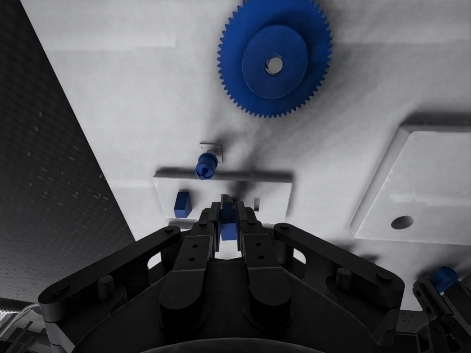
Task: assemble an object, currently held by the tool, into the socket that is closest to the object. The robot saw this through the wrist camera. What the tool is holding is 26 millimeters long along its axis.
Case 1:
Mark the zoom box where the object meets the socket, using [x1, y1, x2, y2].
[170, 160, 270, 260]
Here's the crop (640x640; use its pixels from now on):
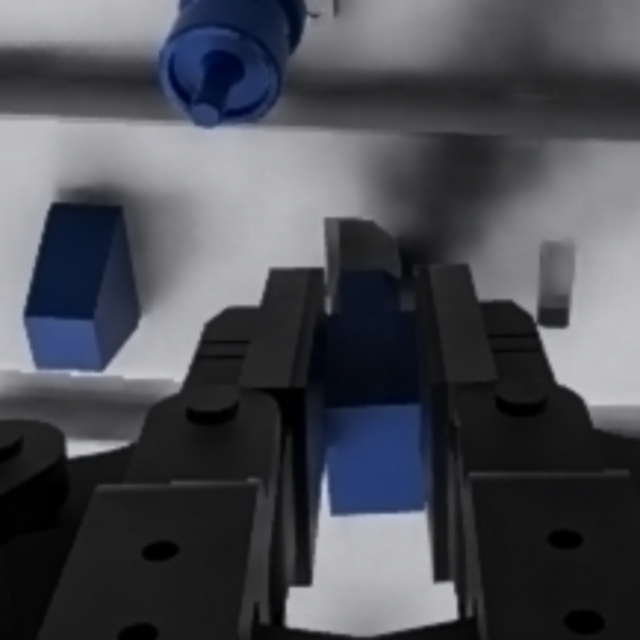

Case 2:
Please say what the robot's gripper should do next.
Tilt the object's back end 7 degrees left, pivoting on its leading end. Move the object 2 mm left and 5 mm towards the camera. Then guide it straight in.
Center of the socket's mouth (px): (361, 271)
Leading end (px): (372, 312)
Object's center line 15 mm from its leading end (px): (373, 394)
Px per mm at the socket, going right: 7.2
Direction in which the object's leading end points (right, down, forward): [-0.04, -0.59, 0.81]
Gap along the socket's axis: 2 mm
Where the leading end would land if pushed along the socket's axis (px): (374, 300)
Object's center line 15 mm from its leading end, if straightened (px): (359, 394)
